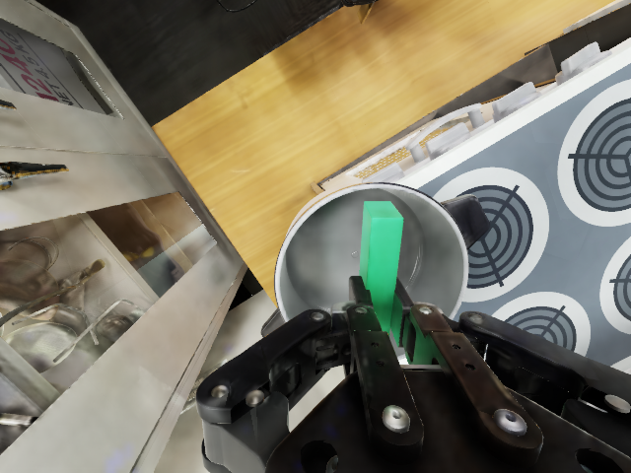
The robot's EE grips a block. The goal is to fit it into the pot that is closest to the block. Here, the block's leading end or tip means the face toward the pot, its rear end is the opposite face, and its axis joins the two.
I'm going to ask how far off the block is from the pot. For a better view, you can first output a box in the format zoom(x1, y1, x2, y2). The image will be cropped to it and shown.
zoom(160, 20, 510, 370)
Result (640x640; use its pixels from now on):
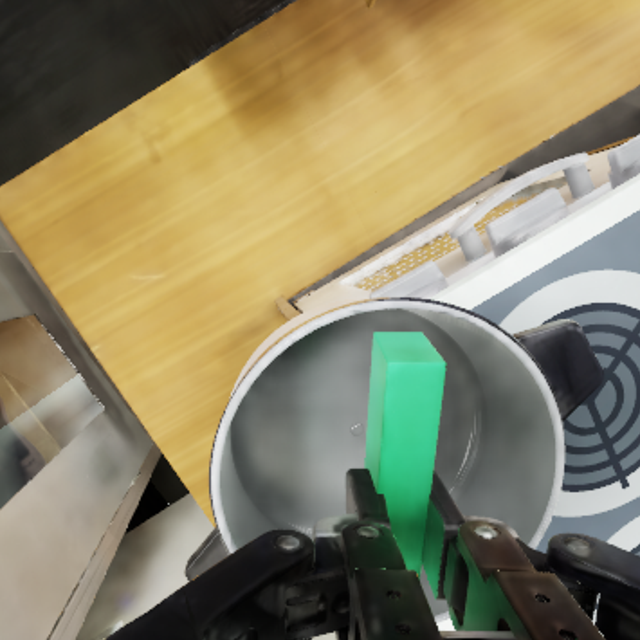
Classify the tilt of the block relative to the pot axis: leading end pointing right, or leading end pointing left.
right
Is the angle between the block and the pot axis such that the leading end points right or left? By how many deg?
5° right
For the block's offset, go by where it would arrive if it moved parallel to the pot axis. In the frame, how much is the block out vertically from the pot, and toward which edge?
9.2 mm, toward the top edge
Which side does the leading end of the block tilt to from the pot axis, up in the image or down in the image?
up
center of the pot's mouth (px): (392, 480)
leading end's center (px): (386, 465)
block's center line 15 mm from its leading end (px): (394, 490)
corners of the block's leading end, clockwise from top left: (373, 331), (422, 331), (397, 576), (356, 575)
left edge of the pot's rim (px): (218, 486)
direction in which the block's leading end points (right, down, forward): [0.01, -0.38, 0.93]
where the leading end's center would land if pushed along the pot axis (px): (380, 456)
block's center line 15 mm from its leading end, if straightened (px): (399, 483)
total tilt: 10°
